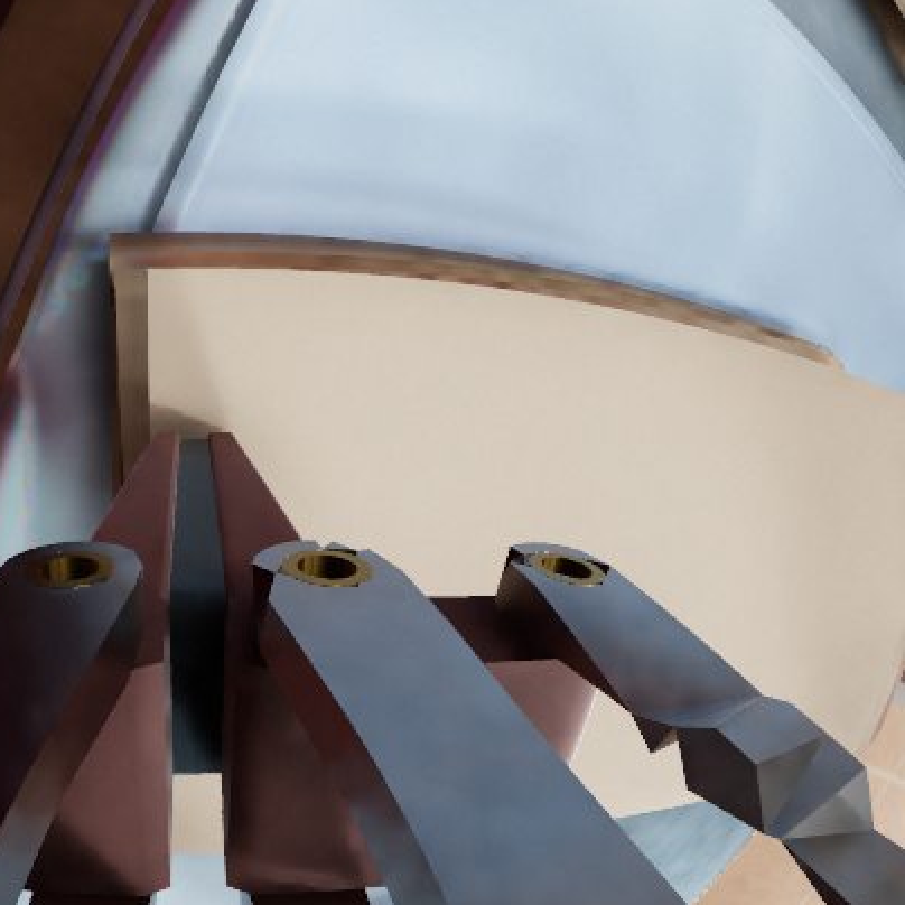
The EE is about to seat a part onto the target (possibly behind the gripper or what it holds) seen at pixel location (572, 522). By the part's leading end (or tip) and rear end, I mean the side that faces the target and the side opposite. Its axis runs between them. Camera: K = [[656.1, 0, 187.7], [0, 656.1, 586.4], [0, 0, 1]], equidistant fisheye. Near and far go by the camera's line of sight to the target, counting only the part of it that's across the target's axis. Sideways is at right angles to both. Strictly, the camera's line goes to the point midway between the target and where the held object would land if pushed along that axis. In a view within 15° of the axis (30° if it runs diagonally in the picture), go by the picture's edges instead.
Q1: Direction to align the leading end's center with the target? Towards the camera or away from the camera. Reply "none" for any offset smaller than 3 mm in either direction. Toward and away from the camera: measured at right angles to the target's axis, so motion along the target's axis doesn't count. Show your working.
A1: Leading end at (706, 603), target at (572, 522)
Gap along the axis ≈ 39.7 mm
Pushed straight on, it lands at (618, 549)
Its miss has a component of 53.1 px away from the camera
Scale that way ≈ 2.75 px/mm
Offset = 53.1 / 2.75 = 19.3 mm
Answer: towards
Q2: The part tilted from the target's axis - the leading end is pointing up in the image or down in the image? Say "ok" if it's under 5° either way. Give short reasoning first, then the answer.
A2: Leading end at (706, 603)
10 mm back along its center line: (732, 619)
If it were straight, that would be at (732, 621)
The difference has a component of 0.8 px up in the image
At about 4.43 px/mm, that's 0.8 / 4.43 = 0.2 mm
Its rear end leans asin(0.2 / 10) = 1° that way, so its leading end points down in the image
Answer: ok
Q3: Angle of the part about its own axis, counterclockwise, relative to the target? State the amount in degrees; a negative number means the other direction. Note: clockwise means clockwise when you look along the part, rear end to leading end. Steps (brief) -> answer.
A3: Across its leading end, its midline runs from (640, 811) to (742, 345)
Matched to the target, that would run from (643, 810) to (738, 344)
So it's rolled about 1° clockwise
Answer: -1
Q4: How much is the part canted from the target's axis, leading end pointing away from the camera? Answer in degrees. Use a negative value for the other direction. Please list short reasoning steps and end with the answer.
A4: Leading end at (706, 603)
10 mm back along its center line: (732, 619)
If it were straight, that would be at (732, 621)
The difference has a component of 0.6 px towards the camera
At about 2.54 px/mm, that's 0.6 / 2.54 = 0.2 mm
Its rear end leans asin(0.2 / 10) = 1° that way, so its leading end points away from the camera
Answer: 1
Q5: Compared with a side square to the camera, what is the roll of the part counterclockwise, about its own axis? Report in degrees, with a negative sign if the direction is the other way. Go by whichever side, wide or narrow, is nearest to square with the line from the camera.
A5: 21
